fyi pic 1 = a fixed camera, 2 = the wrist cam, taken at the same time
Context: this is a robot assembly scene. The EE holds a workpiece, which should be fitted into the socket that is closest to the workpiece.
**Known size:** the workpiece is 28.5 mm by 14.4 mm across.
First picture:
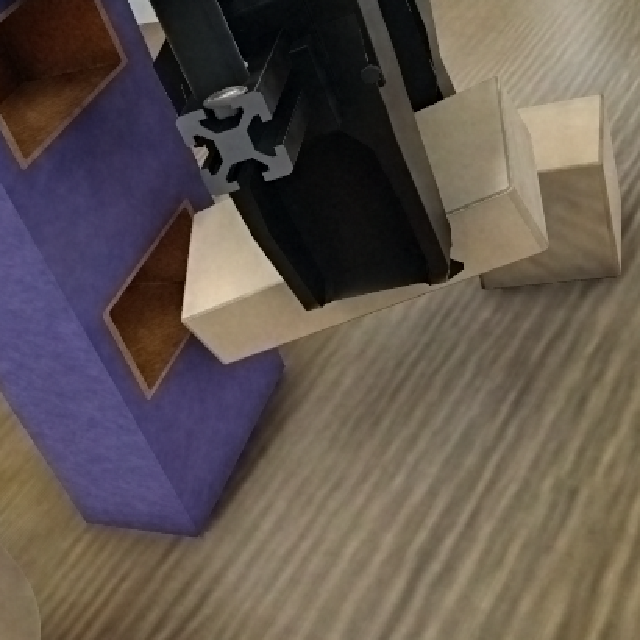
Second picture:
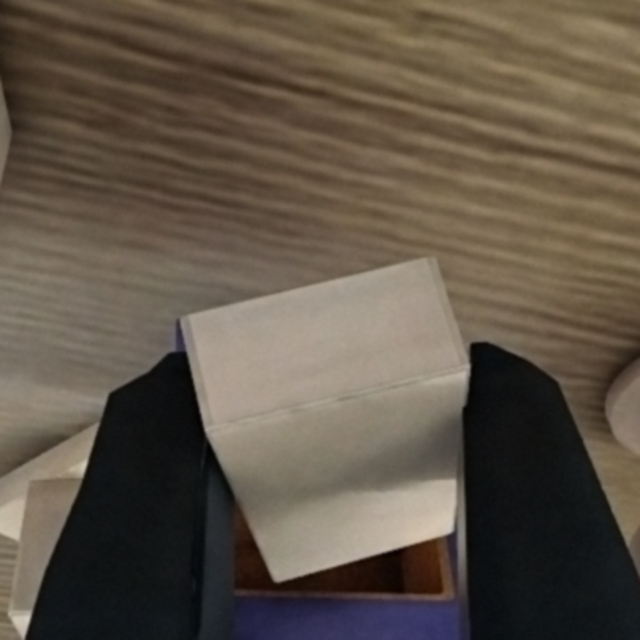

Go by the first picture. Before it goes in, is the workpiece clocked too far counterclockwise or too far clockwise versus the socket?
counterclockwise

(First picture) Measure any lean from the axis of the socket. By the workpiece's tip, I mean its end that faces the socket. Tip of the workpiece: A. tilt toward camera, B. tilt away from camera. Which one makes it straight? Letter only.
B

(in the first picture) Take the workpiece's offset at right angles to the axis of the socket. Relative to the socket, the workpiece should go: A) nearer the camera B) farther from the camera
B

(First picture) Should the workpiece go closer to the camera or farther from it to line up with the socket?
Farther

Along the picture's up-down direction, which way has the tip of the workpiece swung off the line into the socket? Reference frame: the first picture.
Downward

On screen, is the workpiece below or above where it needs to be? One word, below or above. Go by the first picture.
above

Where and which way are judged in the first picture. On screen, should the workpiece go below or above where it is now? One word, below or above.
below

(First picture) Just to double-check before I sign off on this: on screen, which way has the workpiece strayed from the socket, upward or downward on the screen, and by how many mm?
Upward, 1 mm

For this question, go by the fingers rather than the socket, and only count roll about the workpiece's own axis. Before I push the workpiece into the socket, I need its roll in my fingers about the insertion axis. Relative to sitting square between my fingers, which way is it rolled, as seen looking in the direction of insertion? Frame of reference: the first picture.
Counterclockwise

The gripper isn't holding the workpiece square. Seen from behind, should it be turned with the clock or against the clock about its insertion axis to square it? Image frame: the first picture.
It should be turned with the clock.
